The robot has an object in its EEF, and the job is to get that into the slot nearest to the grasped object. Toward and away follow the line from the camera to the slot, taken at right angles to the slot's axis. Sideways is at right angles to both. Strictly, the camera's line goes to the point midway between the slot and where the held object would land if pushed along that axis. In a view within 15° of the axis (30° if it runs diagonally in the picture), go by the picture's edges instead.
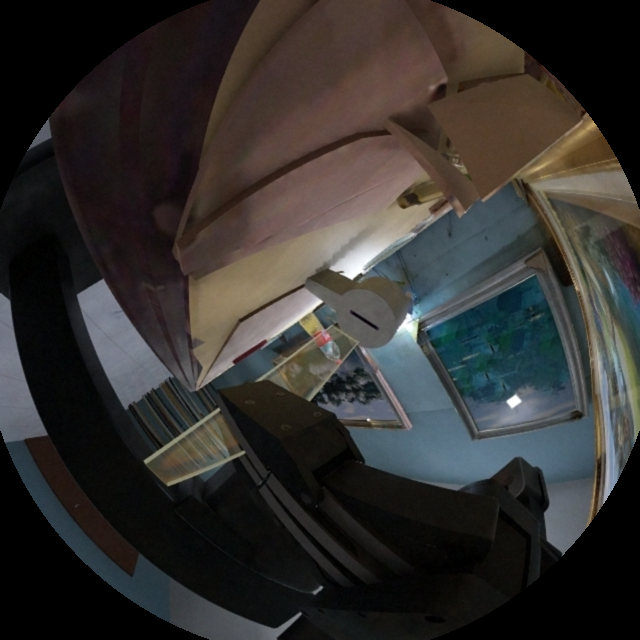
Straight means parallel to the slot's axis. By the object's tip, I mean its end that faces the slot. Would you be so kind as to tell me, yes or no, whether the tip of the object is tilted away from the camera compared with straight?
Yes

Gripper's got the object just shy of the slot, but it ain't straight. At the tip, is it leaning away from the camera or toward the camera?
Away

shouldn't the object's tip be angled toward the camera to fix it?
yes

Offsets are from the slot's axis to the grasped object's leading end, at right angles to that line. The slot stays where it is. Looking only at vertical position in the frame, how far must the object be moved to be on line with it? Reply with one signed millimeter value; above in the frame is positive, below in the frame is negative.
-2.8 mm

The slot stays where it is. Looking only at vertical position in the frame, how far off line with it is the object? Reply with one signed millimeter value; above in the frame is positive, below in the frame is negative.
+2.8 mm
